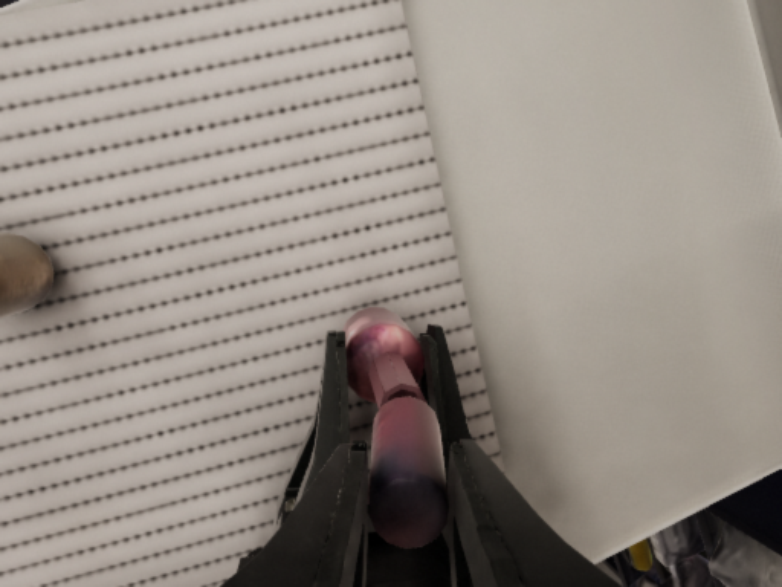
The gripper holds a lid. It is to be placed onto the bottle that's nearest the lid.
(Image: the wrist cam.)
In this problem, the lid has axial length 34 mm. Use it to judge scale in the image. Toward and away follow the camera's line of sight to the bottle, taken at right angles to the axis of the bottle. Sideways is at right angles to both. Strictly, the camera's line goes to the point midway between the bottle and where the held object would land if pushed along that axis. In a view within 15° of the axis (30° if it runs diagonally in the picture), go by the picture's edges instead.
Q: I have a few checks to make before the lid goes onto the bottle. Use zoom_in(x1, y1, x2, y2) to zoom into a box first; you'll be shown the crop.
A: zoom_in(310, 340, 500, 530)
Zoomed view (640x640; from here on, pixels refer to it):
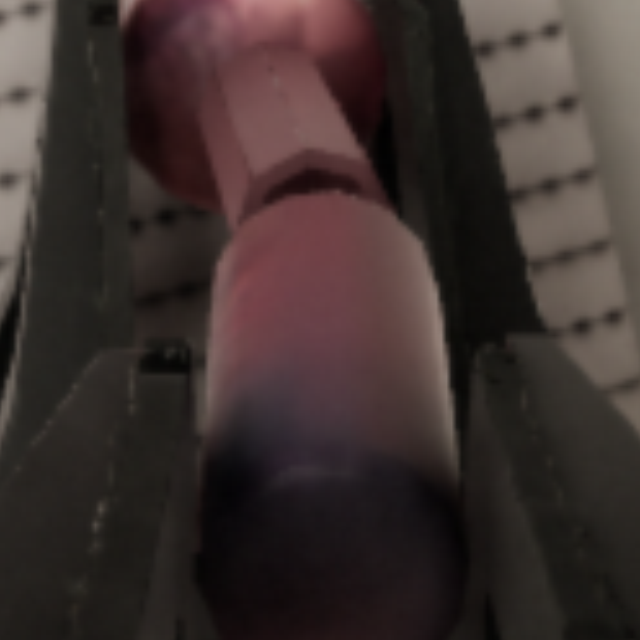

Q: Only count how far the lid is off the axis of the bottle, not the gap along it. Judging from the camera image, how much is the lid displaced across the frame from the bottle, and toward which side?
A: 1 mm toward the left

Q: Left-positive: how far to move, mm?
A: -1 mm

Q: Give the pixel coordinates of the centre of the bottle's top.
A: [316, 227]

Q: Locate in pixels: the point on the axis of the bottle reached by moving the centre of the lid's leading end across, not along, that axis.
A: [330, 260]

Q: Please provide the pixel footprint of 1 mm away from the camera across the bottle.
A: 12.5

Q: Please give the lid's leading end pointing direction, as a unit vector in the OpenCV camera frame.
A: [0.01, -0.19, 0.98]

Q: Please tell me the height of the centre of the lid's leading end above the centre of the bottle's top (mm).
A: 6

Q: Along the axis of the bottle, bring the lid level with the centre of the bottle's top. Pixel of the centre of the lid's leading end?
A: [309, 259]

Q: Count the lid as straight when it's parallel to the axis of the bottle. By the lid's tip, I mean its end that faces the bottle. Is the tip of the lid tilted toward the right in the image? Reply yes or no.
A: yes

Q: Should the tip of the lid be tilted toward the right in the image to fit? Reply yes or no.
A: no

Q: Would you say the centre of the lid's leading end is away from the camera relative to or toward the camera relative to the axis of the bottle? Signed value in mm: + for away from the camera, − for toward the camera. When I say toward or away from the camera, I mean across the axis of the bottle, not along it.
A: 2

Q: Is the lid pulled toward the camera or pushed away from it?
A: pushed

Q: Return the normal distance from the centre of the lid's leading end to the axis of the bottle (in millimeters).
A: 3
